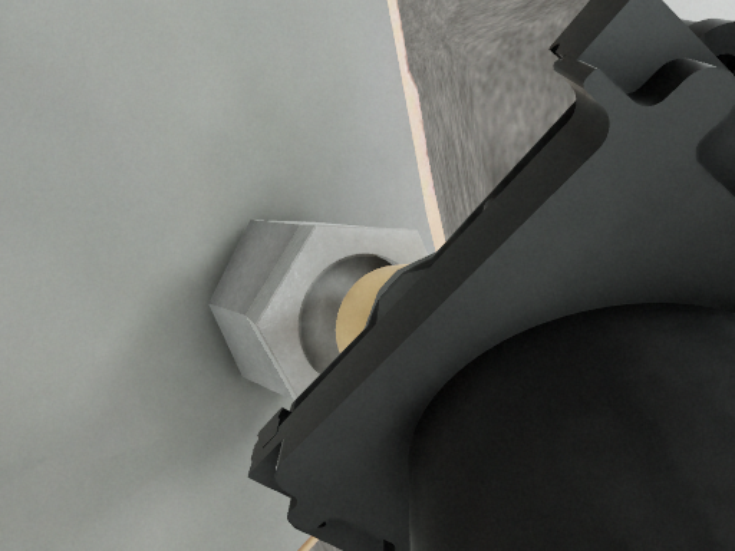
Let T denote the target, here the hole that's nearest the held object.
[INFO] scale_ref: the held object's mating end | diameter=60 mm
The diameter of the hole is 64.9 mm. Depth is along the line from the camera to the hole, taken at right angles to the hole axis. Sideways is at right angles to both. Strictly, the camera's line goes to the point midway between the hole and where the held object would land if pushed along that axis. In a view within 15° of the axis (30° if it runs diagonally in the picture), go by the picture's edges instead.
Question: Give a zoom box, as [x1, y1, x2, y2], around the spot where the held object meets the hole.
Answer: [270, 150, 530, 410]
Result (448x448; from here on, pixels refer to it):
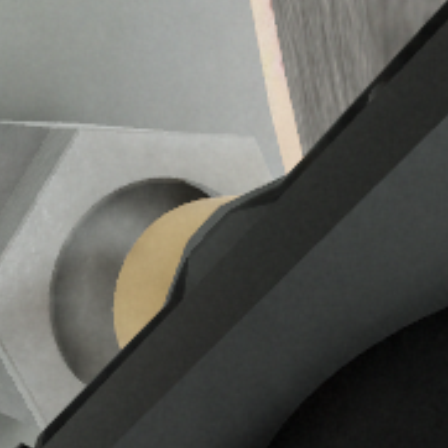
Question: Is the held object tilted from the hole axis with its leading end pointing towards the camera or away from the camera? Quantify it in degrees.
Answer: 0°
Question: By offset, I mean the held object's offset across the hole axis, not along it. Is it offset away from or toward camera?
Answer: Away
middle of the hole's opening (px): (163,294)
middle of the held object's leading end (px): (210,301)
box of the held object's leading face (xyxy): [111, 197, 301, 403]
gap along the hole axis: 5.8 mm
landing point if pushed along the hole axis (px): (201,298)
